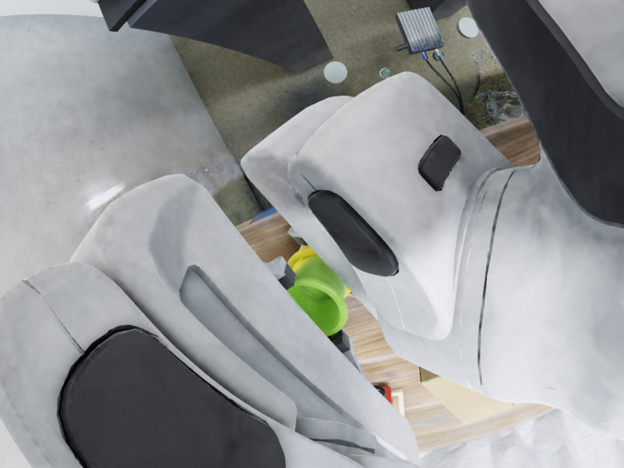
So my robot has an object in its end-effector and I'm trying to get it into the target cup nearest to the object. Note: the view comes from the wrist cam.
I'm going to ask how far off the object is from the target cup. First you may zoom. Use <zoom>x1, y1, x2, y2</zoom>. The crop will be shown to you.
<zoom>270, 220, 400, 350</zoom>
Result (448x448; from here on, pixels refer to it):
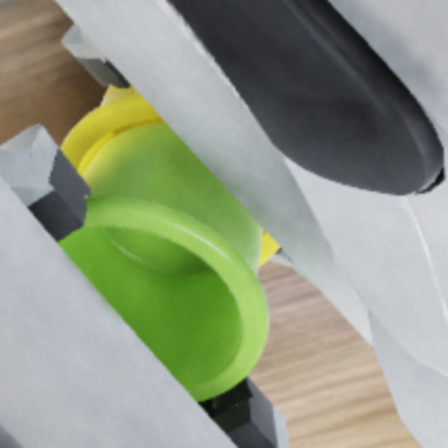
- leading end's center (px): (175,201)
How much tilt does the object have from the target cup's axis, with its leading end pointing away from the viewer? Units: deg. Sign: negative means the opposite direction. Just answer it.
2
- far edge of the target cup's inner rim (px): (159,273)
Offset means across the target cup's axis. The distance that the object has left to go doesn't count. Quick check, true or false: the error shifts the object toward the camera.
True
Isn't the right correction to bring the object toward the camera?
No
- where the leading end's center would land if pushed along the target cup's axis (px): (177,189)
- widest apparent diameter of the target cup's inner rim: 199 px
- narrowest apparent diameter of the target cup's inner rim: 154 px
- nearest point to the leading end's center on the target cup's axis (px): (170,215)
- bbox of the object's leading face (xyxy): [87, 122, 266, 272]
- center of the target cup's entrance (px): (172,202)
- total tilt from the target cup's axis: 7 deg
